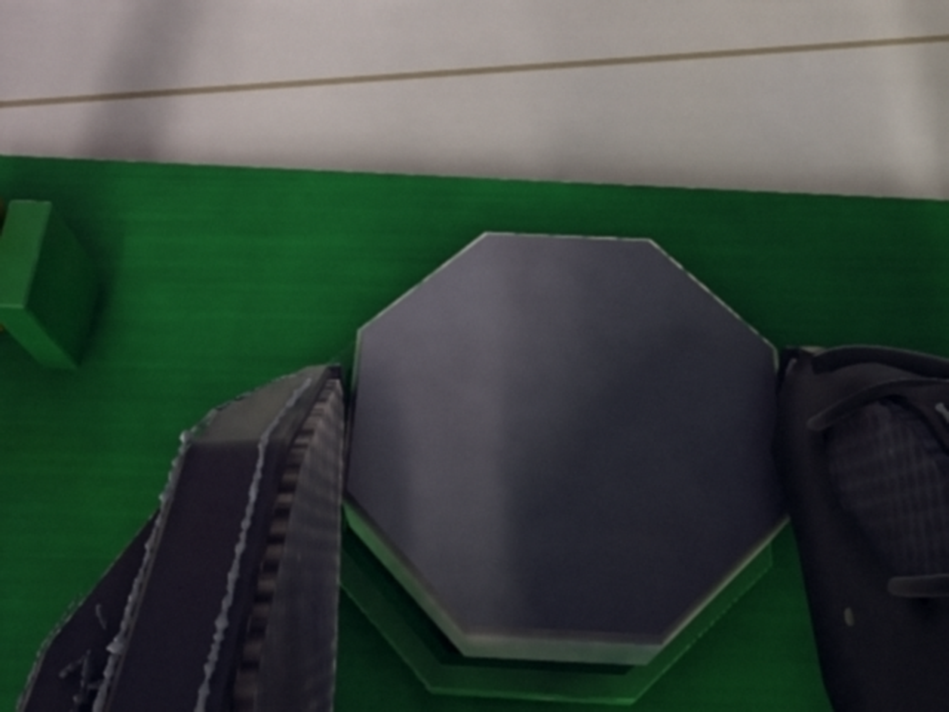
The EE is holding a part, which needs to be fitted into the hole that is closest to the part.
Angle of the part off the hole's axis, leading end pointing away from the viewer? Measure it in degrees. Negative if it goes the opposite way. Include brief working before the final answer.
Leading end at (557,458)
10 mm back along its center line: (564,423)
If it were straight, that would be at (564,427)
The difference has a component of 4.4 px away from the viewer
At about 9.22 px/mm, that's 4.4 / 9.22 = 0.5 mm
Its upper end leans asin(0.5 / 10) = 3° that way, so its leading end points toward the viewer
Answer: -3

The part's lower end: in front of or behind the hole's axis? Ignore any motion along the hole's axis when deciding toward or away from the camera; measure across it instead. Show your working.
Leading end at (557,458), hole at (538,460)
Gap along the axis ≈ 8.8 mm
Pushed straight in, it lands at (552,481)
Its miss has a component of 18.4 px toward the viewer
Scale that way ≈ 8.05 px/mm
Offset = 18.4 / 8.05 = 2.3 mm
Answer: in front

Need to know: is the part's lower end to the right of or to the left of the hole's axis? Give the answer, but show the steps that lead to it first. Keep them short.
Leading end at (557,458), hole at (538,460)
Gap along the axis ≈ 8.8 mm
Pushed straight in, it lands at (552,481)
Its miss has a component of 17.3 px to the right
Scale that way ≈ 8.45 px/mm
Offset = 17.3 / 8.45 = 2.0 mm
Answer: right

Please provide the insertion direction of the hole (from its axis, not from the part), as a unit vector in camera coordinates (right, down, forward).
[0.00, 0.40, 0.92]
